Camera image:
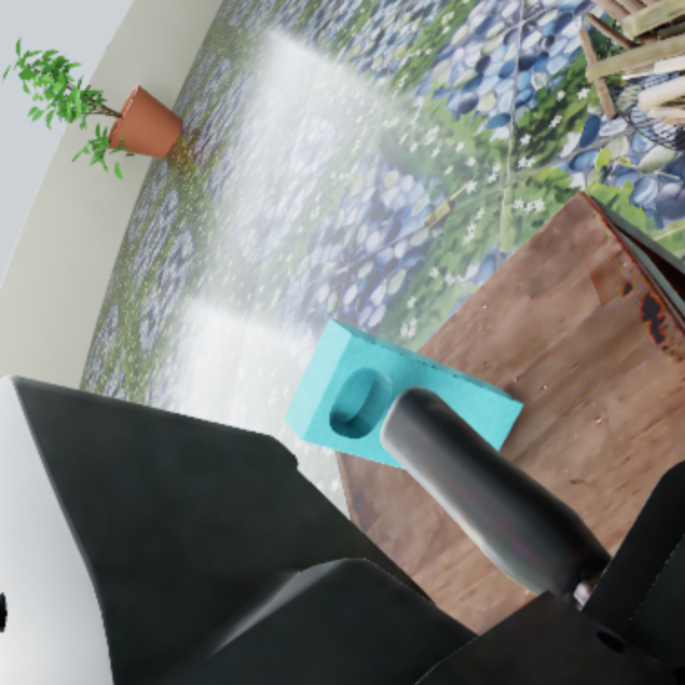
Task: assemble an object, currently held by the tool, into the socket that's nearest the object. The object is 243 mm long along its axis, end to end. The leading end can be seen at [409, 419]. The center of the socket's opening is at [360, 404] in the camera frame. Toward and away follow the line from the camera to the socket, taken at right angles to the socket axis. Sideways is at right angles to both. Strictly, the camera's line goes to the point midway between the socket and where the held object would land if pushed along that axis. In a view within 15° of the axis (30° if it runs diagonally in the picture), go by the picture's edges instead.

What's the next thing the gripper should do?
Swing the object's tail end 8° away from the camera, pivoting on its leading end. Shift the object 8.2 mm down in the image and 8.8 mm toward the camera. Then guide it straight in.
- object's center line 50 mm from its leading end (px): [462, 470]
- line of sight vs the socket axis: 34°
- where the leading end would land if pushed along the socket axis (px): [387, 400]
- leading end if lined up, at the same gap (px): [381, 423]
